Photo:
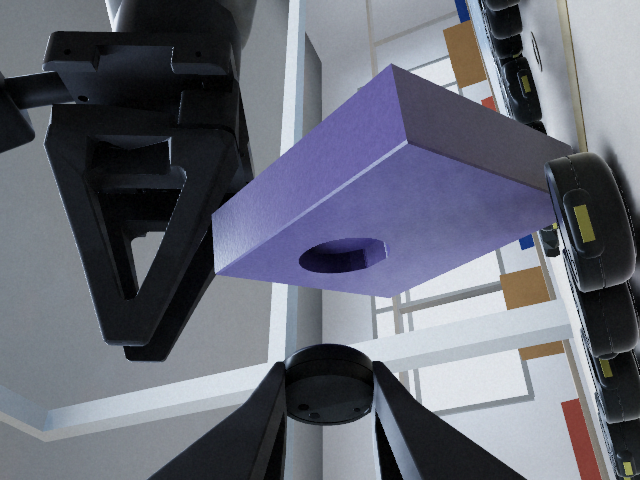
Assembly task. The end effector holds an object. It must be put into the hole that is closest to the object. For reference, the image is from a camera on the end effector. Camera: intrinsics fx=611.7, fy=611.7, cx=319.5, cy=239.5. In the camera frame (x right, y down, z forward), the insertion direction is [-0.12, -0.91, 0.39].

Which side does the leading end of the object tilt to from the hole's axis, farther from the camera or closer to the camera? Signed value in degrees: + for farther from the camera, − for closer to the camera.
21

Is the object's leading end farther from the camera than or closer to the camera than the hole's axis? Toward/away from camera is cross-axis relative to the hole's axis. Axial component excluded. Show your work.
Leading end at [326, 363], hole at [345, 256]
Gap along the axis ≈ 36.2 mm
Pushed straight in, it lands at [312, 252]
Its miss has a component of 8.3 px closer to the camera
Scale that way ≈ 1.12 px/mm
Offset = 8.3 / 1.12 = 7.4 mm
So: closer

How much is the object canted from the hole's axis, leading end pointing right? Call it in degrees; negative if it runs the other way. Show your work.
Leading end at [326, 363]
10 mm back along its center line: [327, 393]
If it were straight, that would be at [331, 397]
The difference has a component of 2.6 px left
At about 3.43 px/mm, that's 2.6 / 3.43 = 0.8 mm
Its tail end leans asin(0.8 / 10) = 5° that way, so its leading end points right
So: 5
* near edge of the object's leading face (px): [323, 339]
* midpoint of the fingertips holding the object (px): [328, 377]
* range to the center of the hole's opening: 20.5 cm
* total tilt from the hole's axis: 22°
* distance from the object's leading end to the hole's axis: 12.7 mm
